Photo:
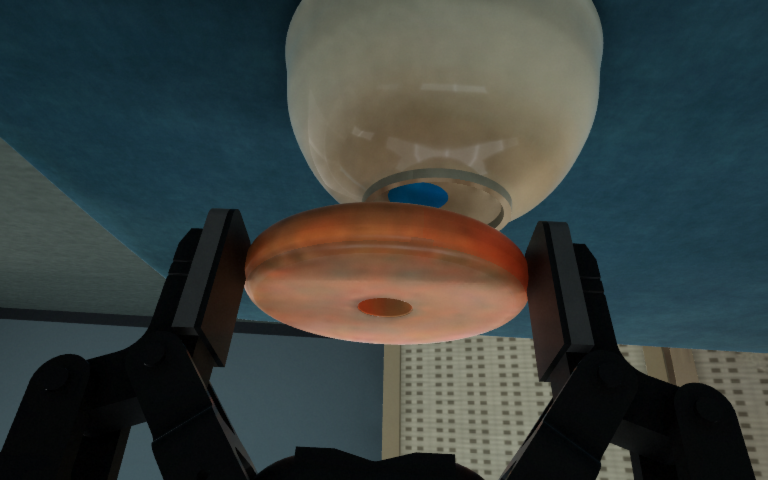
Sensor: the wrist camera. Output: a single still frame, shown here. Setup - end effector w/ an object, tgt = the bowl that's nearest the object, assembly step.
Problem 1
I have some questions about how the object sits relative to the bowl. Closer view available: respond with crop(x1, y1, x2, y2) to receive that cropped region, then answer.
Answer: crop(110, 20, 570, 480)
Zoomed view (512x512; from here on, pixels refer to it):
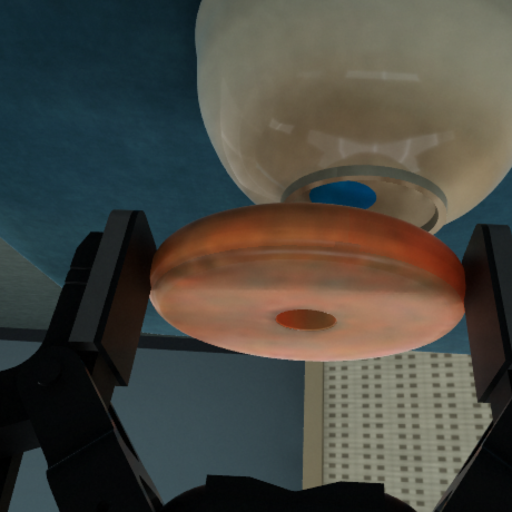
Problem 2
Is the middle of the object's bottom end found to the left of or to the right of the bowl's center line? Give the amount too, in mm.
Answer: left, 15.4 mm
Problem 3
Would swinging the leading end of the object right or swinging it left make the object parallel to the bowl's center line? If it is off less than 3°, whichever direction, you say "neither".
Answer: neither
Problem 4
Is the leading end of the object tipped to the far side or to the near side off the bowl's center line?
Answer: far side
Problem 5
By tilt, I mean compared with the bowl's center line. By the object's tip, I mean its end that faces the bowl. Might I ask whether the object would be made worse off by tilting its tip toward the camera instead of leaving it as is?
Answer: No
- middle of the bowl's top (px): (362, 218)
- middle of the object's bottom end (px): (308, 276)
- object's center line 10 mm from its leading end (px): (306, 308)
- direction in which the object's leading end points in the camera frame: [0.04, -0.89, 0.46]
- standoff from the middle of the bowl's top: 20.1 mm
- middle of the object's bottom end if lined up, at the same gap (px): (361, 279)
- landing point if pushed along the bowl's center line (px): (312, 214)
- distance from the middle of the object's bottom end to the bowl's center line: 15.5 mm
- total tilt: 4°
